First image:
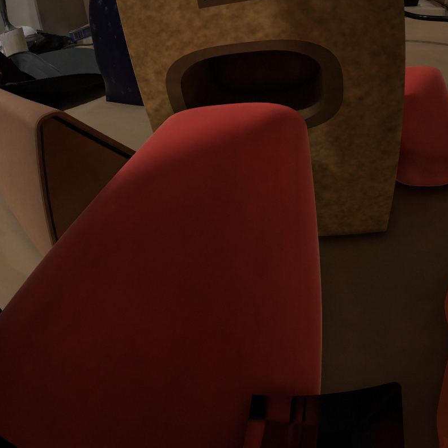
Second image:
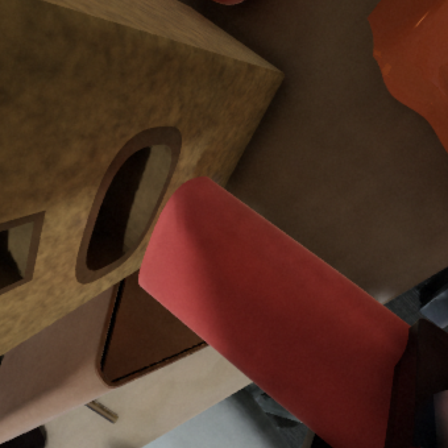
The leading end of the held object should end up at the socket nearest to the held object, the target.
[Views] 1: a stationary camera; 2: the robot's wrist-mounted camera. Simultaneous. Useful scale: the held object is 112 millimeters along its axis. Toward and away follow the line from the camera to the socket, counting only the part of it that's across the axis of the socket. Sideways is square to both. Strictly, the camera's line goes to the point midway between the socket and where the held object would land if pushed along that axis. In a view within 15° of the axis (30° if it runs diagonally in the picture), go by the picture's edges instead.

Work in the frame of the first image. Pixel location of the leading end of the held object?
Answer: (231, 142)

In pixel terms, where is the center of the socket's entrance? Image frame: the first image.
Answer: (250, 91)

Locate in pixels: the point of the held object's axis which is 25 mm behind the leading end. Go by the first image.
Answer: (208, 201)

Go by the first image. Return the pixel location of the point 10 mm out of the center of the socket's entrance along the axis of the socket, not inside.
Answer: (243, 107)

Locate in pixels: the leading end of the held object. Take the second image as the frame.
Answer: (174, 234)

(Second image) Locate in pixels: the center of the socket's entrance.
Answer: (129, 212)

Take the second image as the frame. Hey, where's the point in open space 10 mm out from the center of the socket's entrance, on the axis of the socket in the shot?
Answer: (158, 234)

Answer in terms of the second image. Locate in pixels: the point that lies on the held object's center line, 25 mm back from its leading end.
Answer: (239, 285)

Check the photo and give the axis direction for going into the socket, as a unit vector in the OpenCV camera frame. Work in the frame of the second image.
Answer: [-0.79, -0.61, 0.08]

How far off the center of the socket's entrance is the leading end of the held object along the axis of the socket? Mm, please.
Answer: 9.8 mm

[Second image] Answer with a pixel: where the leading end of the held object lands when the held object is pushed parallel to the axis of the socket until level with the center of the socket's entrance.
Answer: (149, 214)

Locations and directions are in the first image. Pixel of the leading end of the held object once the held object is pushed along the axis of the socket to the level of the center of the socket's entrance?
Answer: (239, 124)

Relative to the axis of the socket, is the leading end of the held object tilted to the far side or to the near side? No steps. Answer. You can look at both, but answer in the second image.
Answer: Far side

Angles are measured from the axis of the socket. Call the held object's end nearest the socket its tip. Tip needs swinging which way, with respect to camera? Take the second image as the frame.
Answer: Toward the camera.

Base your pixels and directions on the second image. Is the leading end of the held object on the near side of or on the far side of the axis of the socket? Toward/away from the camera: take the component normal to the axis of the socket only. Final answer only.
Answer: Far side
